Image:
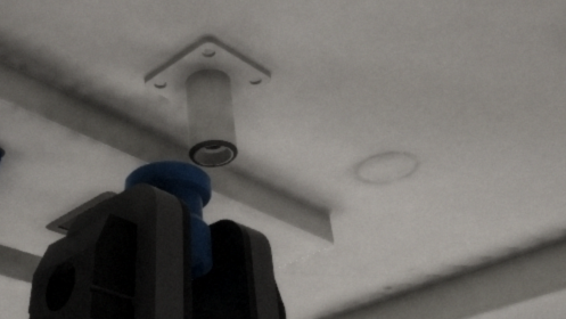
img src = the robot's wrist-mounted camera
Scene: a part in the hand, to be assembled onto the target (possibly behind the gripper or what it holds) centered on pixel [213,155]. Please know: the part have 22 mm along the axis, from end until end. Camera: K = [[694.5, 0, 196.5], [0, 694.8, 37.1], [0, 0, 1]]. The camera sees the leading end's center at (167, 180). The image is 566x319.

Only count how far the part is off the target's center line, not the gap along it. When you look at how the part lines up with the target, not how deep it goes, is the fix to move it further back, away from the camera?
No
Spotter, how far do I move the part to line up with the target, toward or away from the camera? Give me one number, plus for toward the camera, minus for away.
+1.1 mm
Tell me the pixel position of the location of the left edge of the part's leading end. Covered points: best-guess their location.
(124, 182)
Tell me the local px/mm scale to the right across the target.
5.9
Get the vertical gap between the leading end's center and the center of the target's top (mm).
3.7 mm
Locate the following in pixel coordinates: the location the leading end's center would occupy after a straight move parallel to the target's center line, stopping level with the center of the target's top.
(167, 161)
